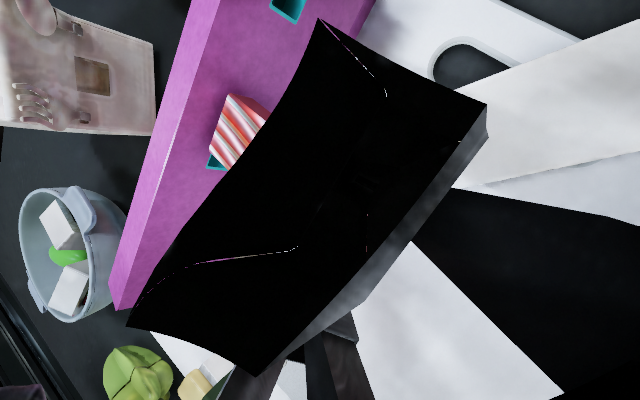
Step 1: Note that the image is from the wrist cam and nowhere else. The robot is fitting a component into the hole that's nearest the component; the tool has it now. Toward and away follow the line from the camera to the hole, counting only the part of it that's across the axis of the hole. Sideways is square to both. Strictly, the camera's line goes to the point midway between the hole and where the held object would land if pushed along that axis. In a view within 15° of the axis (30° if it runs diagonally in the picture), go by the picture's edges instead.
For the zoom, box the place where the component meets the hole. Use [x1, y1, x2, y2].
[130, 0, 340, 210]
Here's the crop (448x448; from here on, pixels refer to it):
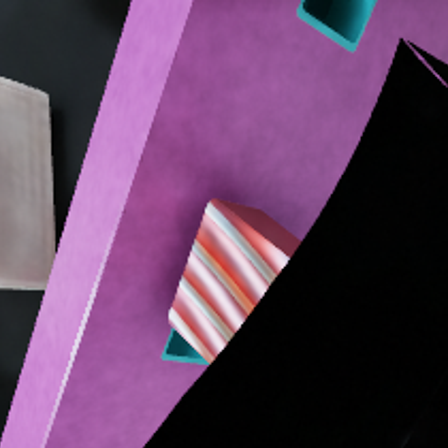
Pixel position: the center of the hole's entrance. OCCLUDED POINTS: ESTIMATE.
x=214, y=303
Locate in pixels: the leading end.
x=211, y=264
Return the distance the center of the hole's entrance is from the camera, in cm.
13.1 cm
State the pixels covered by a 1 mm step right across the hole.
5.1
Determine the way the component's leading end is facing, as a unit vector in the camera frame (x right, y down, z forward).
[-0.69, -0.60, 0.40]
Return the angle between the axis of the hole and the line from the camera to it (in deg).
39
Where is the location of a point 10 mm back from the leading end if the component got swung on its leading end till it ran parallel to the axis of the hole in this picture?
x=236, y=291
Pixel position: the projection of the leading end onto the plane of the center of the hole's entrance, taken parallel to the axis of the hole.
x=205, y=257
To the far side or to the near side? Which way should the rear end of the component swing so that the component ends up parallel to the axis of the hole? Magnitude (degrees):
8 degrees to the near side
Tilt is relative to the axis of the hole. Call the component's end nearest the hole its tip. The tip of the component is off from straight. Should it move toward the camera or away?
away
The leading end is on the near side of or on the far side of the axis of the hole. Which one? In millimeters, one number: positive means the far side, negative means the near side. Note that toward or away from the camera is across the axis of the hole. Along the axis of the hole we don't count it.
-9.1
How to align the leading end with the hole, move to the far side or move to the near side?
Far side
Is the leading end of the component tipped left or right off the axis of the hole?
Left
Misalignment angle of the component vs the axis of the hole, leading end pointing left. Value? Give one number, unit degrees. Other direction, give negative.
5
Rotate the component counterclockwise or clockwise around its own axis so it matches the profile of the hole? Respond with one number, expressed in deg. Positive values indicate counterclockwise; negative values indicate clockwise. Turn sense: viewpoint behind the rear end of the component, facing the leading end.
-2
